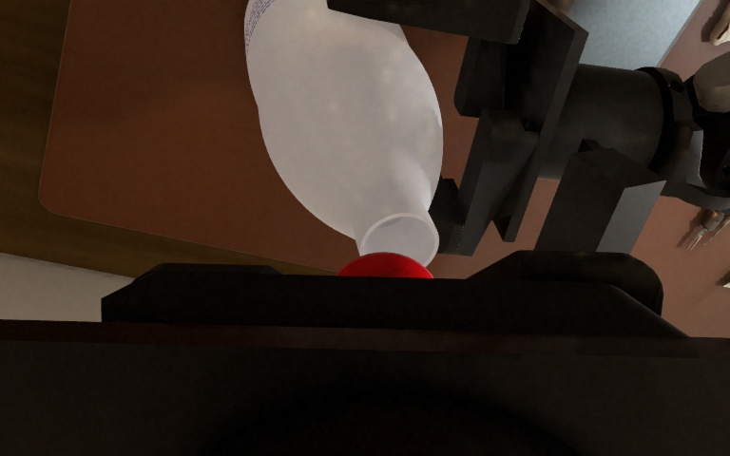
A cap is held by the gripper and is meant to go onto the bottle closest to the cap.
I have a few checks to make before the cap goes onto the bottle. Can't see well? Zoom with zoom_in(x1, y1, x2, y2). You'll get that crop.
zoom_in(230, 130, 480, 380)
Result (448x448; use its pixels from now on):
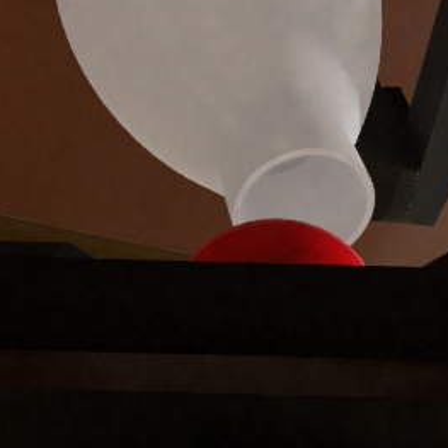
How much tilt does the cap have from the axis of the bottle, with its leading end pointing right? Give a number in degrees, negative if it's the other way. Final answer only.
8
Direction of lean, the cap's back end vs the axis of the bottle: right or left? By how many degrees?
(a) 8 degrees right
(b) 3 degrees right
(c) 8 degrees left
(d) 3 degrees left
c
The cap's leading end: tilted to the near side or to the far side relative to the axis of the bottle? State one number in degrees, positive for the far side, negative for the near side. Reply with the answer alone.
14
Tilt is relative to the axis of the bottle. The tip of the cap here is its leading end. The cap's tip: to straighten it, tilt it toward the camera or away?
Toward, by 14°.
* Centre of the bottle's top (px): (304, 210)
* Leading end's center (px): (275, 308)
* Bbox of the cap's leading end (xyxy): [173, 217, 377, 393]
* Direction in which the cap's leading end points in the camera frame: [0.03, -0.40, 0.92]
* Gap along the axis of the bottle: 21.0 mm
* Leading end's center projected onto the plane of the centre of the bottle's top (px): (249, 226)
